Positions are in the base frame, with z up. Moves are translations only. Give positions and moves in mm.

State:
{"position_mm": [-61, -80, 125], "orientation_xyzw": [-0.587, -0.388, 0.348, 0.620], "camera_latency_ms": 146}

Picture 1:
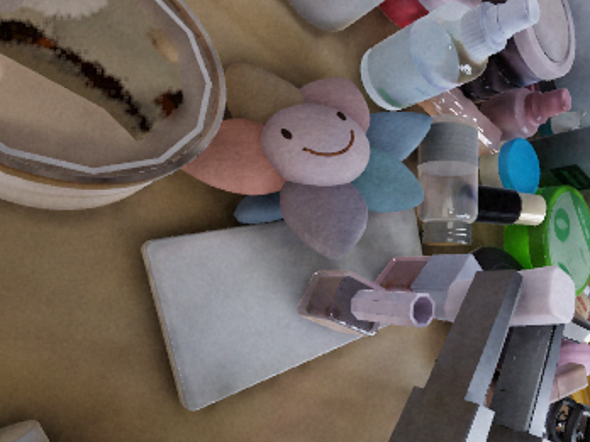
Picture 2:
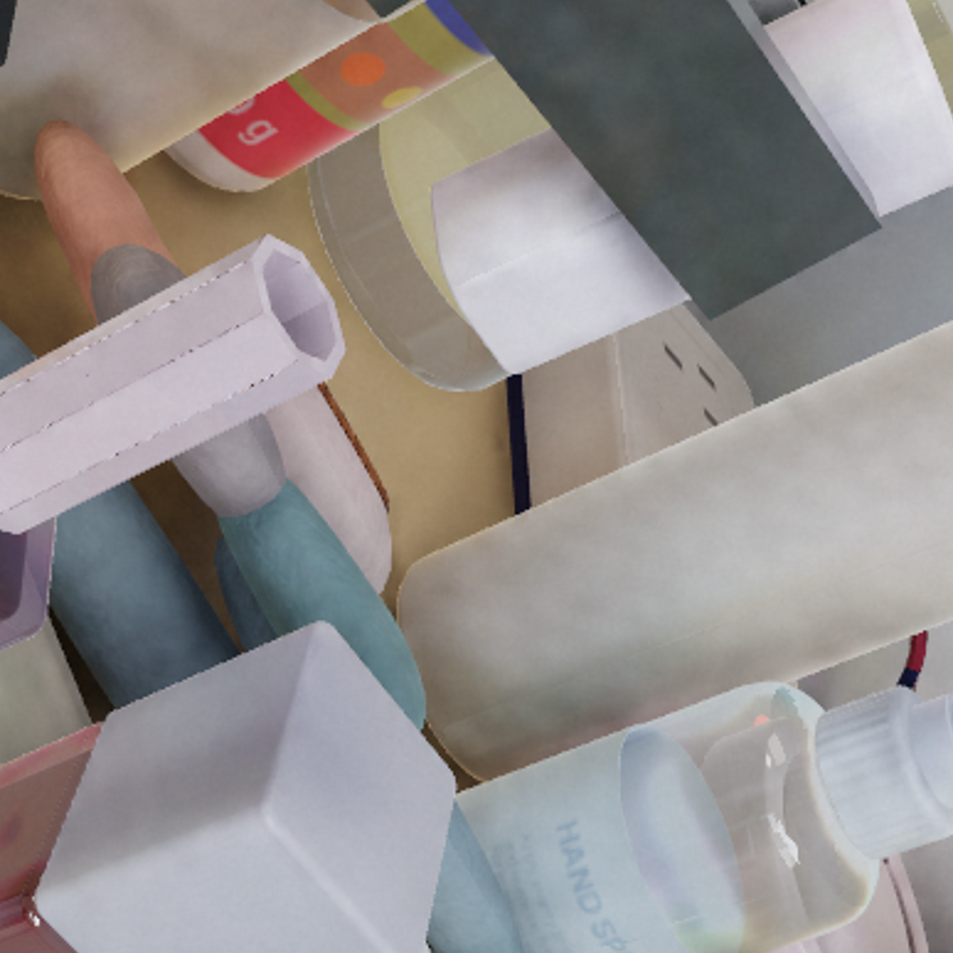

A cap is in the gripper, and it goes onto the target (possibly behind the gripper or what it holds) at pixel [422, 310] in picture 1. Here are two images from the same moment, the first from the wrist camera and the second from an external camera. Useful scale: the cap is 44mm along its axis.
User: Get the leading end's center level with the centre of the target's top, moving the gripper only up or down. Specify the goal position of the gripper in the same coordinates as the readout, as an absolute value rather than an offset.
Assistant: [-61, -80, 109]
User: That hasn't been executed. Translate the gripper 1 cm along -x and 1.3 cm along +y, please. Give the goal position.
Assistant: [-71, -67, 125]
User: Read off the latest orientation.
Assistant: [-0.587, -0.388, 0.348, 0.620]
